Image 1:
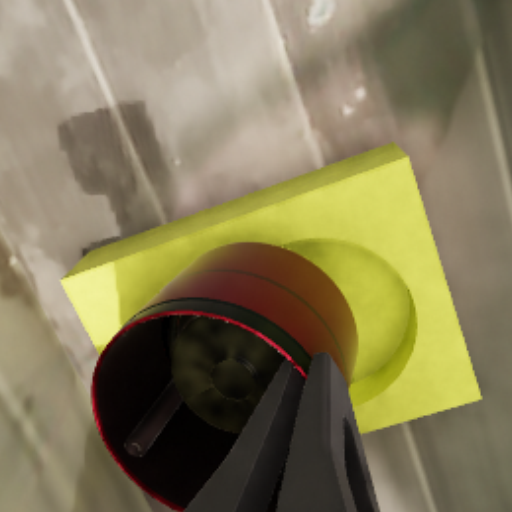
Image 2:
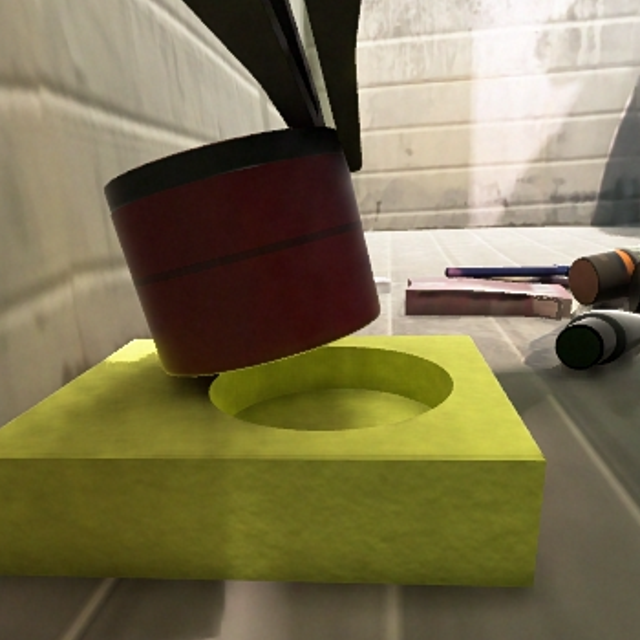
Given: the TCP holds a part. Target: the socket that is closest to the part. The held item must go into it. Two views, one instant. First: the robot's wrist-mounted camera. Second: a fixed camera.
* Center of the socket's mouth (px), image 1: [319, 330]
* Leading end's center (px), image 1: [260, 332]
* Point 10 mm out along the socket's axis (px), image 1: [320, 343]
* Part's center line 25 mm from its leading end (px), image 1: [236, 372]
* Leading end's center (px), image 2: [274, 339]
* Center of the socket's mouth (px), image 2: [331, 380]
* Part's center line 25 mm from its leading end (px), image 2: [250, 256]
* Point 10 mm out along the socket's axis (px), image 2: [329, 346]
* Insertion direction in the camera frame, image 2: [0.03, 0.94, 0.33]
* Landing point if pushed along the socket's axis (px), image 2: [276, 369]
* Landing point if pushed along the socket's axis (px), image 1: [262, 320]
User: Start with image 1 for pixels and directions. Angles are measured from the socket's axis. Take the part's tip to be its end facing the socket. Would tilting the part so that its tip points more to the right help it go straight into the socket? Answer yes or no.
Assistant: no
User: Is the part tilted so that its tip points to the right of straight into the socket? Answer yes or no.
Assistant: yes
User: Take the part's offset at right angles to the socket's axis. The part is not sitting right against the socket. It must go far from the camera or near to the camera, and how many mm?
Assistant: Far from the camera, by 3 mm.
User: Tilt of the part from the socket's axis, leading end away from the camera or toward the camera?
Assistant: Toward
